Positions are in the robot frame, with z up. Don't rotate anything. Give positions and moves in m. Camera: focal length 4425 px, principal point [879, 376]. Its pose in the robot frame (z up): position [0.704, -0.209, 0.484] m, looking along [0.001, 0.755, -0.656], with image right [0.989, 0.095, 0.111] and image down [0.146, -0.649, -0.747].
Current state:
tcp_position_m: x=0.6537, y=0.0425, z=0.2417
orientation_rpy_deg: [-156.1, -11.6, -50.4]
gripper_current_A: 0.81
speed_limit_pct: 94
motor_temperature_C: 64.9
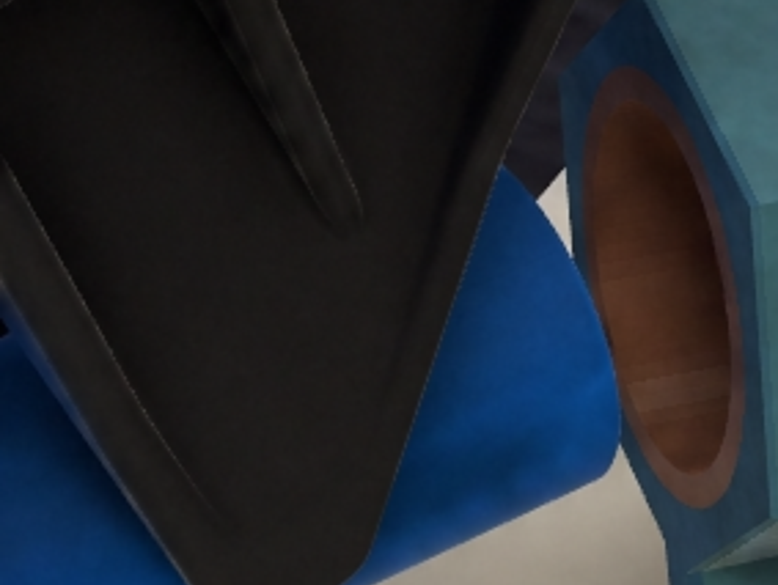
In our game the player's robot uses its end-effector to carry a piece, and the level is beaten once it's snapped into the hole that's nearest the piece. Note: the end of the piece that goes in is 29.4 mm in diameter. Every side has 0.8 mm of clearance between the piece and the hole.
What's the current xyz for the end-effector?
x=0.6537, y=0.0425, z=0.2417
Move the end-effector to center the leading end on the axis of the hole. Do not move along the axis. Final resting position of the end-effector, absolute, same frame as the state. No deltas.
x=0.6537, y=0.0425, z=0.2417
